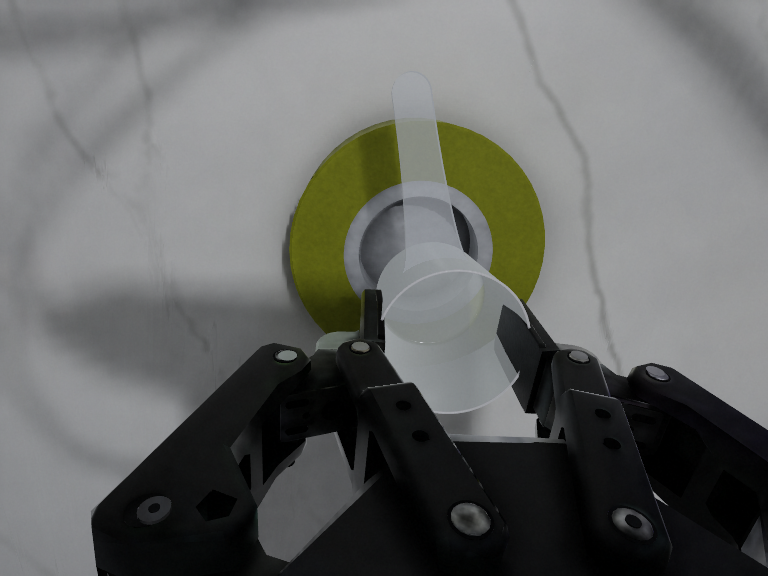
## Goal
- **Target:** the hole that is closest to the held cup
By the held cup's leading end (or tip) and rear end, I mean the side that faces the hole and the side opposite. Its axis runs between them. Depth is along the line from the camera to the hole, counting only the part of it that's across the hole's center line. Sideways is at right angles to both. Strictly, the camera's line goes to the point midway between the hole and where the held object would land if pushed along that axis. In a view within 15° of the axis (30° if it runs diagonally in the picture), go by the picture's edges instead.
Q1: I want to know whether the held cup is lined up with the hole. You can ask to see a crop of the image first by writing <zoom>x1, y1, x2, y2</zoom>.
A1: <zoom>230, 120, 520, 410</zoom>
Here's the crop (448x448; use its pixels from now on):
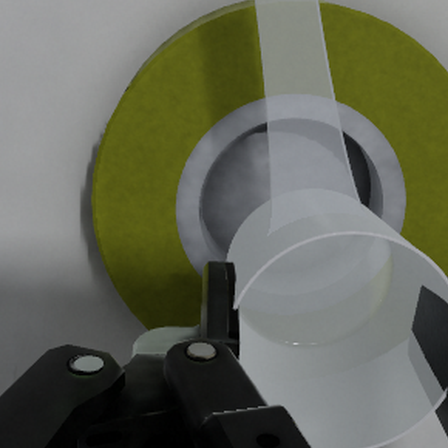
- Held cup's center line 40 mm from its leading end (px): (337, 331)
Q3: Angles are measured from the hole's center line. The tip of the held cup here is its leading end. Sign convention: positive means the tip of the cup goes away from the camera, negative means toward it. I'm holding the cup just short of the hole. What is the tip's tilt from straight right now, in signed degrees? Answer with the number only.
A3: 4
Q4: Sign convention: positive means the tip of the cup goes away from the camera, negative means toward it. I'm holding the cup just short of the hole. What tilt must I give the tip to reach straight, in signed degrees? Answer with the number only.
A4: -4
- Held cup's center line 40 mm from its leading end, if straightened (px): (336, 344)
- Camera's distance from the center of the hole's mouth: 19.8 cm
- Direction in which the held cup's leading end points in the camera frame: [-0.05, -0.30, 0.95]
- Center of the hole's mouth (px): (291, 210)
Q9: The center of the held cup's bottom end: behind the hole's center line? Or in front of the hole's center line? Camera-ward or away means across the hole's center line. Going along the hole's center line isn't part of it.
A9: Behind
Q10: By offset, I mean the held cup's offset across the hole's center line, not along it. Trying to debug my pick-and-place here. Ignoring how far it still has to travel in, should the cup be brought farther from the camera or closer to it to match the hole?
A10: Closer
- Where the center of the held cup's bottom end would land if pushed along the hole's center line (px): (302, 253)
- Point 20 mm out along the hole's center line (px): (301, 236)
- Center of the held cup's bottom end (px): (309, 270)
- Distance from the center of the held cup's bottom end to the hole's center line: 13 mm
